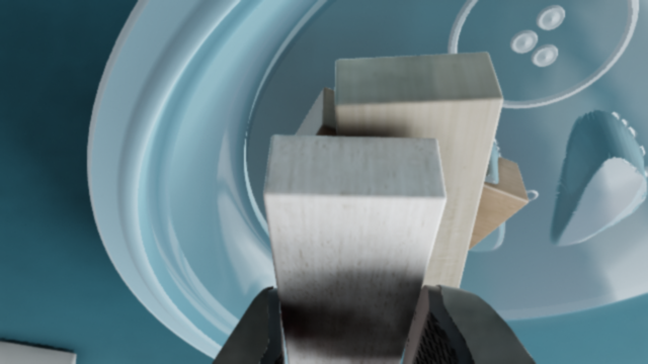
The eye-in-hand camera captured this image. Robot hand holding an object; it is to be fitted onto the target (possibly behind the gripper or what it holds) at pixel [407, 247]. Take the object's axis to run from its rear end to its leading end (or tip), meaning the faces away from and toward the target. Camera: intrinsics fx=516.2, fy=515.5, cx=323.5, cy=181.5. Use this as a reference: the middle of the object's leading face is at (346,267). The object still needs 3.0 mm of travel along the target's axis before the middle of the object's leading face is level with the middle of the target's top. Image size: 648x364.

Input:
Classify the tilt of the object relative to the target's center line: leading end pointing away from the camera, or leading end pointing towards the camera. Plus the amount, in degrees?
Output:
Towards, 1°

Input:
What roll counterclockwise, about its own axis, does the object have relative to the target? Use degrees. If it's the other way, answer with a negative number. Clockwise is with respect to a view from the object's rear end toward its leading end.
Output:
-4

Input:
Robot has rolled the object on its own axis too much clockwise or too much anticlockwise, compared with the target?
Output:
clockwise

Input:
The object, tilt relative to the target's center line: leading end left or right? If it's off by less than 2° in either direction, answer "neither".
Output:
neither

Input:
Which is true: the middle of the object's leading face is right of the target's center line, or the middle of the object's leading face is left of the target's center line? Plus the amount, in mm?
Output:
Left, 14.9 mm

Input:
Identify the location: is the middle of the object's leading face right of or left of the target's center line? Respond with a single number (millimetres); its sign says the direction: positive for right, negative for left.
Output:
-14.9

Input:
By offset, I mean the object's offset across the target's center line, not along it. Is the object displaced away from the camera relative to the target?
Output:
Yes

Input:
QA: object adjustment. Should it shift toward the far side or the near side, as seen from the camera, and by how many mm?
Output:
Near side, 3.0 mm
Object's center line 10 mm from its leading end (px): (346,304)
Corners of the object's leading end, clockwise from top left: (271,133), (437,136), (390,344), (294,341)
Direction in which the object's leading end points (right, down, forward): [0.03, -0.76, 0.65]
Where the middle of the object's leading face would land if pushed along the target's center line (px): (346,257)
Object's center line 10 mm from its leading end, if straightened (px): (347,304)
